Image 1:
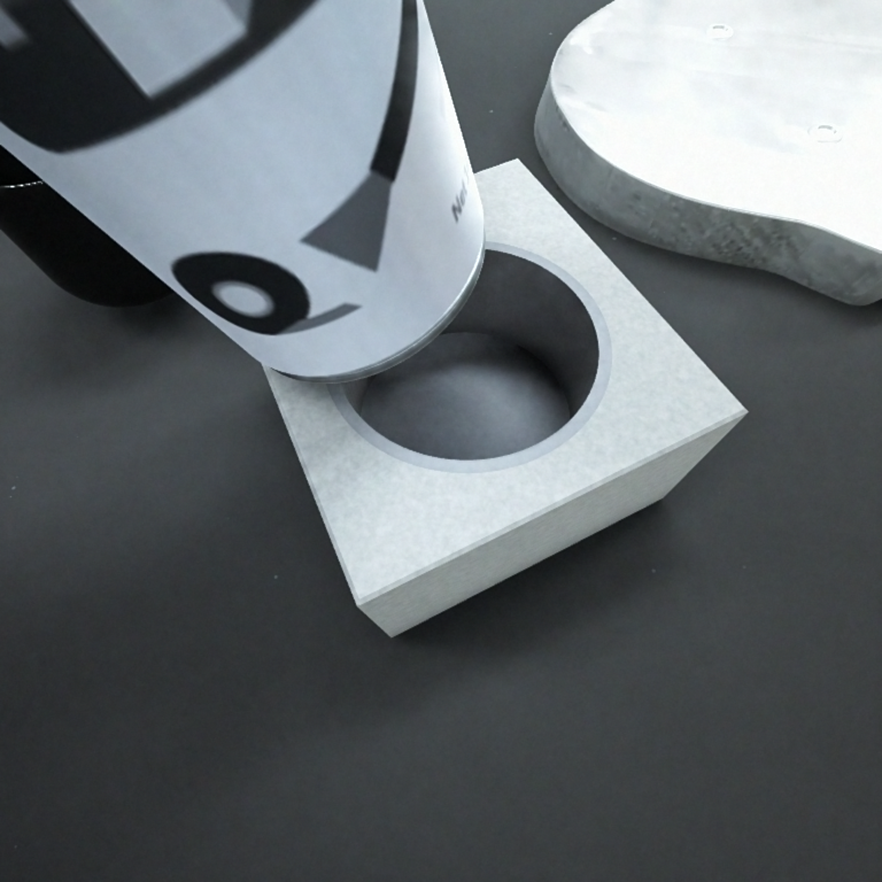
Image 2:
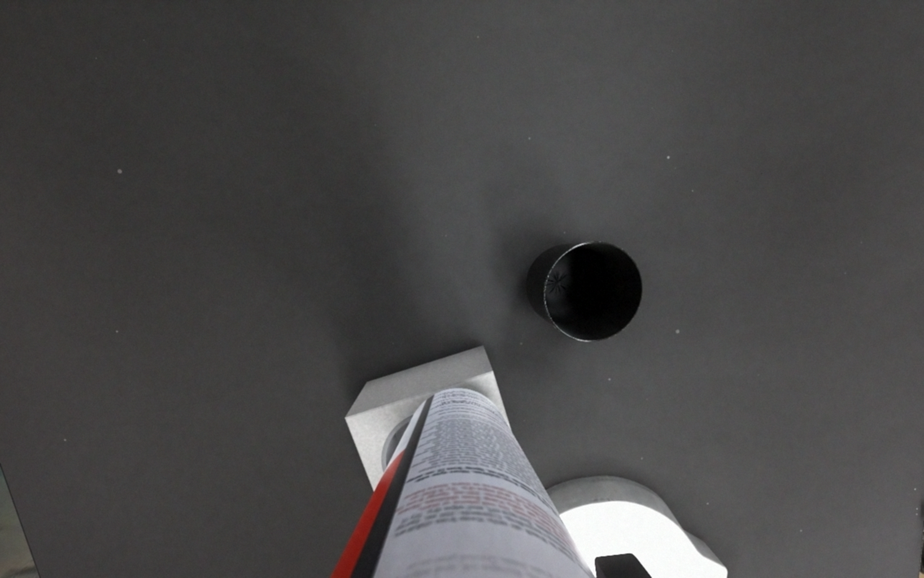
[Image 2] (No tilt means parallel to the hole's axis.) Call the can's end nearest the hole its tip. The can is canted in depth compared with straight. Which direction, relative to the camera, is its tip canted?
Away from the camera
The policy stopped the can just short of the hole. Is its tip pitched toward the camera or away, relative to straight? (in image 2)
Its tip is pitched away from the camera.
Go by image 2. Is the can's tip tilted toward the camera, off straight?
No.
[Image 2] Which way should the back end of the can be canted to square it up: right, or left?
It should be canted right.
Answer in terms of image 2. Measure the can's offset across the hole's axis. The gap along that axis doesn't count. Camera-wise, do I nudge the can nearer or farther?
farther
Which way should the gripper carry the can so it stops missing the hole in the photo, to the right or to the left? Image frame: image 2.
It should carry it to the left.
